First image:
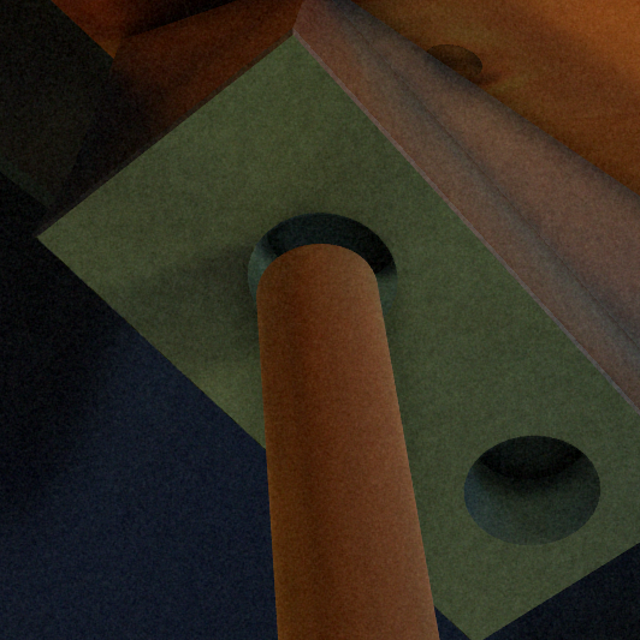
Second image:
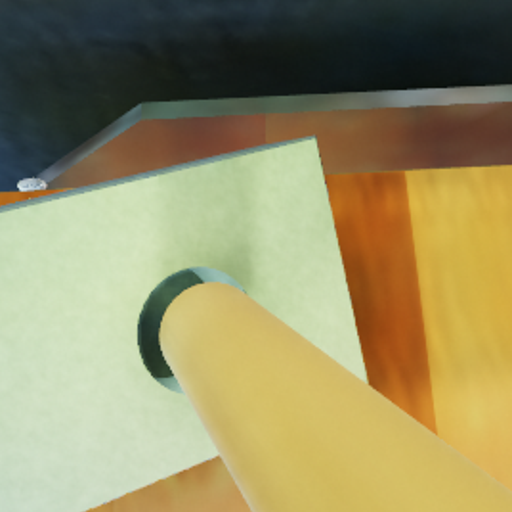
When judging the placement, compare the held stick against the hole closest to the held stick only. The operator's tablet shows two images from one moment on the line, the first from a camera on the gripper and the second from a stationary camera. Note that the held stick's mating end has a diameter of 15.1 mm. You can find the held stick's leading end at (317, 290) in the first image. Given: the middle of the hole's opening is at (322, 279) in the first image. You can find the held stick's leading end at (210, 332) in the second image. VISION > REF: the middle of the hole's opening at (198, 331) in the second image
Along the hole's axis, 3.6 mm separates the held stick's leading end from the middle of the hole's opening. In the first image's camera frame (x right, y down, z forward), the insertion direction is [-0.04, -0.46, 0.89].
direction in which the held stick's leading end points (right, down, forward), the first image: [-0.21, -0.57, 0.79]
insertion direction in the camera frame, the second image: [-0.49, -0.03, 0.87]
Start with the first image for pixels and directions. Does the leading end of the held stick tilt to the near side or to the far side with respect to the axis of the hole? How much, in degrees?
near side, 6°
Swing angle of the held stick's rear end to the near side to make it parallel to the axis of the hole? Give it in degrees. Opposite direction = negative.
6
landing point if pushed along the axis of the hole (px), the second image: (201, 329)
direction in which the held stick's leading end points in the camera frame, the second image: [-0.30, -0.14, 0.94]
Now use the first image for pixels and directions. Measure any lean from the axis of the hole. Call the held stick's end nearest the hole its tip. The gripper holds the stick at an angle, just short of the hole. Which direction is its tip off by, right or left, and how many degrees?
Left, 12 degrees
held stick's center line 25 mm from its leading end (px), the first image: (335, 426)
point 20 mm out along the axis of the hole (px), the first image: (304, 363)
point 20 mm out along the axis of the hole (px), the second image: (257, 348)
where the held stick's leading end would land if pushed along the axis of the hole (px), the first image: (320, 277)
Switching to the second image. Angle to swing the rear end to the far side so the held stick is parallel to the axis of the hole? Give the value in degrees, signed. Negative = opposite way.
9
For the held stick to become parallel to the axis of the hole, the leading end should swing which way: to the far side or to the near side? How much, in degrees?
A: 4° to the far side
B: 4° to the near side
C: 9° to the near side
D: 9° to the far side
C
